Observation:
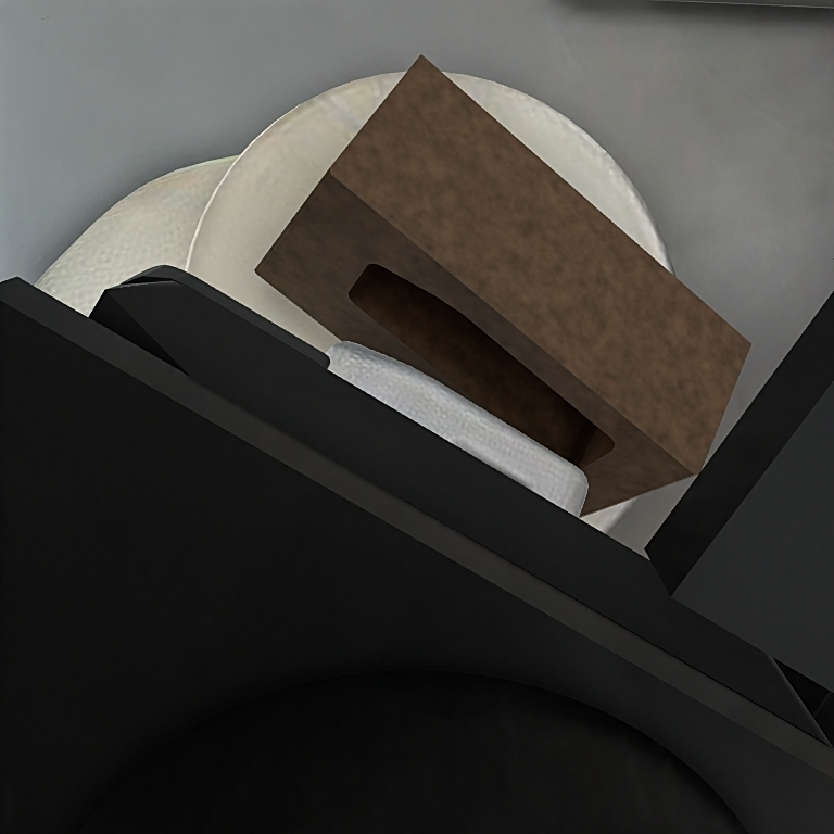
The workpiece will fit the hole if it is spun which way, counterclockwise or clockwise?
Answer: clockwise

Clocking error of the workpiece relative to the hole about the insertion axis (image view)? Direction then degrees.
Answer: CCW 7 deg

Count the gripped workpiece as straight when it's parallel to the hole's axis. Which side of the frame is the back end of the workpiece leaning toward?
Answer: Right

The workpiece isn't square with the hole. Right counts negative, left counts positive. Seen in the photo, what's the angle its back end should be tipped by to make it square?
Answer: 5°

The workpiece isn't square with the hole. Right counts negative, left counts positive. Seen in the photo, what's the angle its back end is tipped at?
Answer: -5°

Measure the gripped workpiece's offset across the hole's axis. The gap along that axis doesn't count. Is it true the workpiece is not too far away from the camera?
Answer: No

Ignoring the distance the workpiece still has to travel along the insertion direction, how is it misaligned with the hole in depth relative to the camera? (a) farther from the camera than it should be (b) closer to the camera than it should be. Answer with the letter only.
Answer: a

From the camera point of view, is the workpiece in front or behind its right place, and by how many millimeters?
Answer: Behind, 10.0 mm
